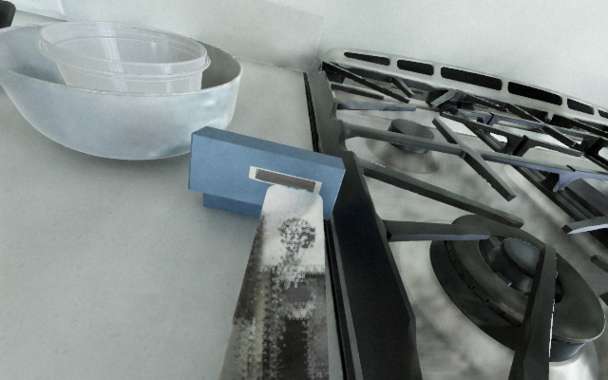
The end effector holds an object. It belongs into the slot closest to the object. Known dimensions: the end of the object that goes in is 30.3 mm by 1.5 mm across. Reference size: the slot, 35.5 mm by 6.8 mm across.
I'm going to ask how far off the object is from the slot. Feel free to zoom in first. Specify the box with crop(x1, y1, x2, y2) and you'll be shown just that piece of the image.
crop(160, 100, 440, 380)
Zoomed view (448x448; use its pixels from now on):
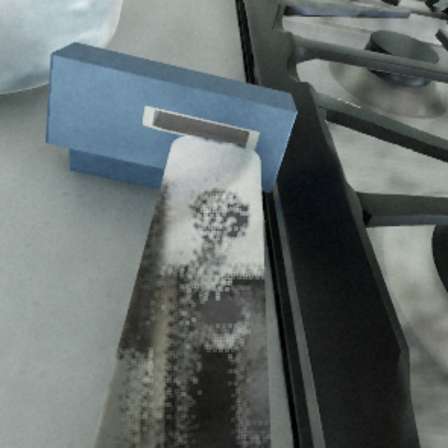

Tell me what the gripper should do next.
Tilt the object's tail end 14.6° toward the camera, pivoting on its leading end. Shift the object 7 mm left. Then push it straight in.

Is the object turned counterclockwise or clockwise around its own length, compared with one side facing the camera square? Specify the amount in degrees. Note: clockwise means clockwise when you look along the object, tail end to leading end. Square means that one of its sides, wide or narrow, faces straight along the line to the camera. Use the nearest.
clockwise, 5.4°
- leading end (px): [217, 141]
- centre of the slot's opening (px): [200, 129]
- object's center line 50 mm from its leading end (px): [204, 263]
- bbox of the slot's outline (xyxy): [151, 109, 250, 147]
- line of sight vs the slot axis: 22.4°
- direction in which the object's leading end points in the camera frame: [0.04, -0.62, 0.78]
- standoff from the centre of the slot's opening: 10 mm
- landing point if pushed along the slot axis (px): [218, 131]
